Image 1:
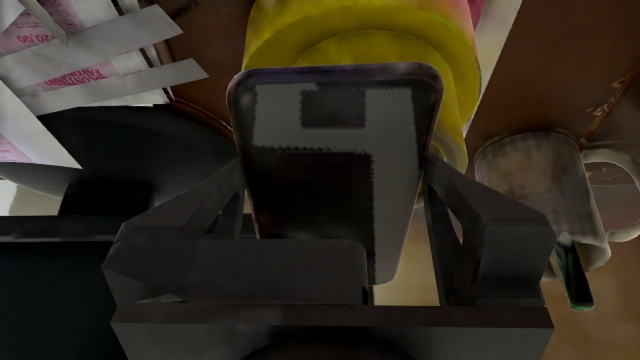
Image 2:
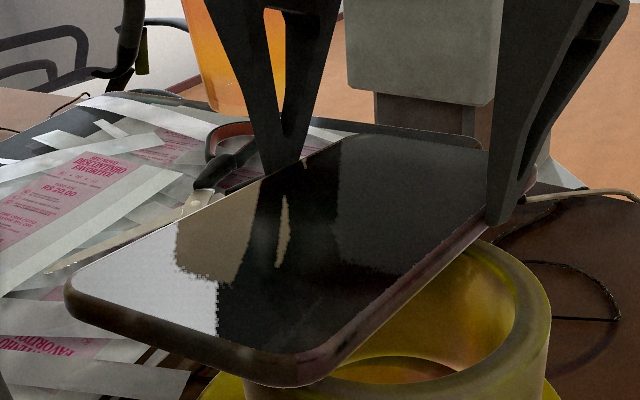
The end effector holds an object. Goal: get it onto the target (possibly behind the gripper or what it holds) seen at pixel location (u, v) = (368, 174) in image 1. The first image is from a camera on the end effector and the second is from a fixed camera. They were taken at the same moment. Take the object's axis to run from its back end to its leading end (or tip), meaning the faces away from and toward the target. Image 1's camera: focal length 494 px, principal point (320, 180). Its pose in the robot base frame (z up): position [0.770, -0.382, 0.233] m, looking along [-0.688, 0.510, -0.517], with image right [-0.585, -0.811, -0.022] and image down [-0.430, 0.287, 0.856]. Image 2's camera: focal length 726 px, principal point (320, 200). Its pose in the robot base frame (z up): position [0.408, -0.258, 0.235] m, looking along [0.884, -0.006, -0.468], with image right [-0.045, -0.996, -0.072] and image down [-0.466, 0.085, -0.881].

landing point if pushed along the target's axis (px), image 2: (346, 276)
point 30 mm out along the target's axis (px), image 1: (370, 228)
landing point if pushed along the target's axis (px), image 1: (333, 167)
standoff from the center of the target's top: 1.62 cm
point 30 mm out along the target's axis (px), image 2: (384, 213)
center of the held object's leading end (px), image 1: (333, 196)

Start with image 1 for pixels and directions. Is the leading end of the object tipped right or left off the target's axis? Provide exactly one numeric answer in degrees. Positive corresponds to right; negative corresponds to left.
-1
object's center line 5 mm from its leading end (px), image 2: (343, 217)

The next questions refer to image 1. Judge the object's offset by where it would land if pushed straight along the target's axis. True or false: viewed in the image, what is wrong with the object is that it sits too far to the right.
False

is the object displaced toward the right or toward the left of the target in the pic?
toward the left

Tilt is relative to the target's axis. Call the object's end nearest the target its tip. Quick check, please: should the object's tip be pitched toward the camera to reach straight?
Yes

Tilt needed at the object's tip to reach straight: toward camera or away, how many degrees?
Toward, 7°
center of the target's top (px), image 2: (387, 299)

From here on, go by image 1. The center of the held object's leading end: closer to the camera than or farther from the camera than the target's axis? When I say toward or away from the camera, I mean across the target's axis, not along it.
closer
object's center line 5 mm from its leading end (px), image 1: (333, 205)
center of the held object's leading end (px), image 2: (343, 232)

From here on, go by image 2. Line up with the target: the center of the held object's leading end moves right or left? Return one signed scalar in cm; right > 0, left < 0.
1.23
